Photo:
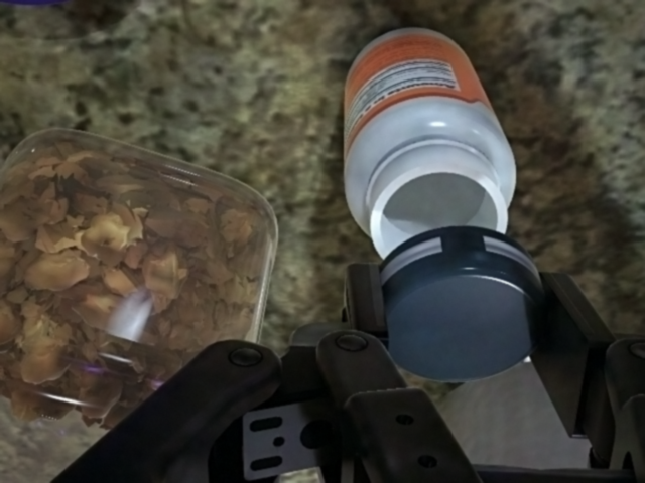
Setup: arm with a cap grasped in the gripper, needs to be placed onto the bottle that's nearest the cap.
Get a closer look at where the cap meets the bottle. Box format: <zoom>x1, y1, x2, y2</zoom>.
<zoom>270, 40, 610, 380</zoom>
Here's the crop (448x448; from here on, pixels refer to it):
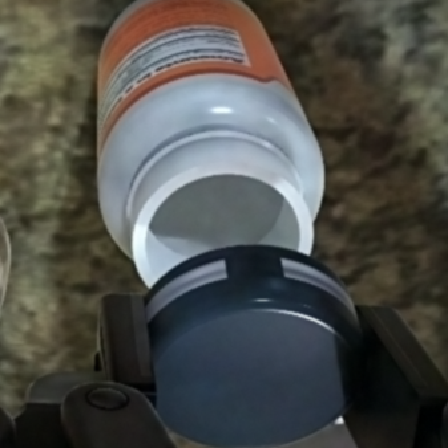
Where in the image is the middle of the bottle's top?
[222, 243]
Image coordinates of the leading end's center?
[242, 325]
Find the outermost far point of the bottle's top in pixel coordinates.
[238, 315]
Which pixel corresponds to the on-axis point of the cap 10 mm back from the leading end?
[249, 366]
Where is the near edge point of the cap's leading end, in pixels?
[224, 245]
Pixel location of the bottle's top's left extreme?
[133, 262]
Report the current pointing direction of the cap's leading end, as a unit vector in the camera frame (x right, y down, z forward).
[0.03, -0.66, 0.75]
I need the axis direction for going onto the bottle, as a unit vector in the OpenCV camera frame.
[0.03, -0.52, 0.85]
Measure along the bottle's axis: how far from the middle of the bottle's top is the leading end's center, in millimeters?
25.5 mm
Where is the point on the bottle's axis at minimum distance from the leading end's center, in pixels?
[237, 314]
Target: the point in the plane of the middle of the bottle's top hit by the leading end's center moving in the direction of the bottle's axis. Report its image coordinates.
[226, 253]
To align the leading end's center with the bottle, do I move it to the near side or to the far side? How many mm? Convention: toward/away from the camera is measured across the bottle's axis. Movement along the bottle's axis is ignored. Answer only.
2.5 mm to the near side
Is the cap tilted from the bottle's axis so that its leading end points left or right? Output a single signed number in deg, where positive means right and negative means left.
3
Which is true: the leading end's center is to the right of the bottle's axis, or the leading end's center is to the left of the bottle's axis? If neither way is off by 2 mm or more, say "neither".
neither
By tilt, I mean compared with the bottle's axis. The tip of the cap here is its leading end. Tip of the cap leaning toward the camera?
Yes
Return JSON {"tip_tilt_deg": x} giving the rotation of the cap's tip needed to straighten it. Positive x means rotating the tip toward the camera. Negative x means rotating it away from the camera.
{"tip_tilt_deg": -9}
